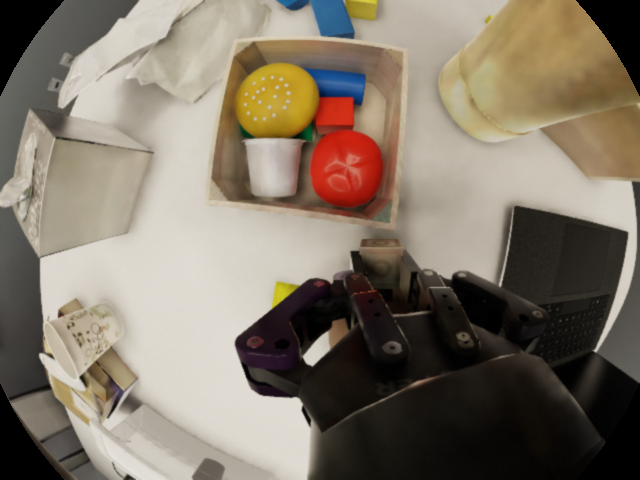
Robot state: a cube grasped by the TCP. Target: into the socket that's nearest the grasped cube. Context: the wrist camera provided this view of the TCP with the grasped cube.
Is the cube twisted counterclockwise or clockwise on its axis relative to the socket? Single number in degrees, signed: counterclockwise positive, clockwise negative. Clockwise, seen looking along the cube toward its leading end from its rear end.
-7
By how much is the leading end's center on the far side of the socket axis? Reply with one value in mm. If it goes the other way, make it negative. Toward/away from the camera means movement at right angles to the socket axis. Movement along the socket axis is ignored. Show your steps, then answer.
Leading end at [379, 281], socket at [376, 293]
Gap along the axis ≈ 6.4 mm
Pushed straight in, it lands at [379, 289]
Its miss has a component of 4.2 px away from the camera
Scale that way ≈ 0.53 px/mm
Offset = 4.2 / 0.53 = 7.9 mm
Answer: 7.9
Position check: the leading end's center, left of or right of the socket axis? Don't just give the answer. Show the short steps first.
Leading end at [379, 281], socket at [376, 293]
Gap along the axis ≈ 6.4 mm
Pushed straight in, it lands at [379, 289]
Its miss has a component of 3.4 px right
Scale that way ≈ 1.36 px/mm
Offset = 3.4 / 1.36 = 2.5 mm
Answer: right
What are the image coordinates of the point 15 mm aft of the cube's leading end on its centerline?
[380, 261]
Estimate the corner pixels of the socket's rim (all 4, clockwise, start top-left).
[354, 286], [392, 285], [401, 301], [356, 303]
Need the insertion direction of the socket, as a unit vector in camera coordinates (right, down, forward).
[0.04, 0.98, 0.18]
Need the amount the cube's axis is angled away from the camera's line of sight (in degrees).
69
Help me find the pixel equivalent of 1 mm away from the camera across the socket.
0.5
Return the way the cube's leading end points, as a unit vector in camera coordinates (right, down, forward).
[0.04, 0.98, 0.19]
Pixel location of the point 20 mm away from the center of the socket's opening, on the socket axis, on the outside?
[376, 266]
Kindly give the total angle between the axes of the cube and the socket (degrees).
1
